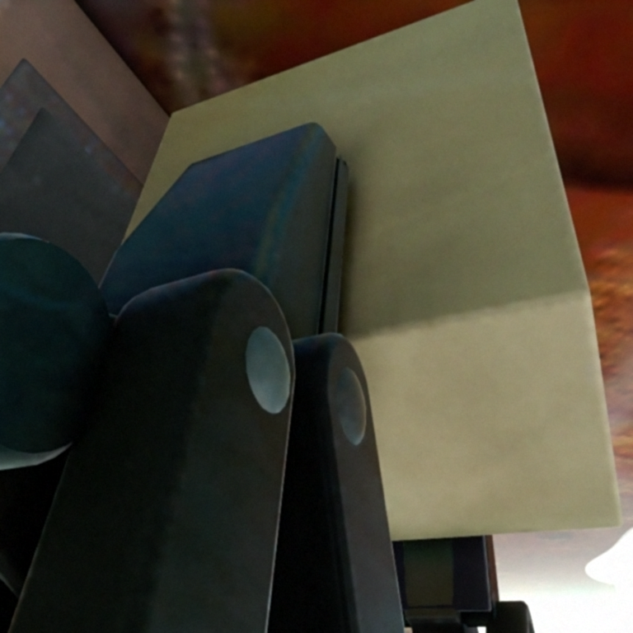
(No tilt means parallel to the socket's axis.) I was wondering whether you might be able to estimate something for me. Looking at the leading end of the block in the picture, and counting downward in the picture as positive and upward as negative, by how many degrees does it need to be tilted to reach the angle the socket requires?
+10°
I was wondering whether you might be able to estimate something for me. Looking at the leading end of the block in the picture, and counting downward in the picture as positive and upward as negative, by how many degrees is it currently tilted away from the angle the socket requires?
-10°
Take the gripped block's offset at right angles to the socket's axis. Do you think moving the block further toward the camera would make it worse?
No
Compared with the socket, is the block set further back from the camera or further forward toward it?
Further back
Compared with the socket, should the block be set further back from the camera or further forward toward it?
Further forward
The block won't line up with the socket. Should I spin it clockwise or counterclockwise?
Spin it 3° clockwise.
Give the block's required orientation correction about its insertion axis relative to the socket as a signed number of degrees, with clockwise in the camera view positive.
3°
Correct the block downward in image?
No
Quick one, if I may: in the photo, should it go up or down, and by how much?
Up, 6.8 mm
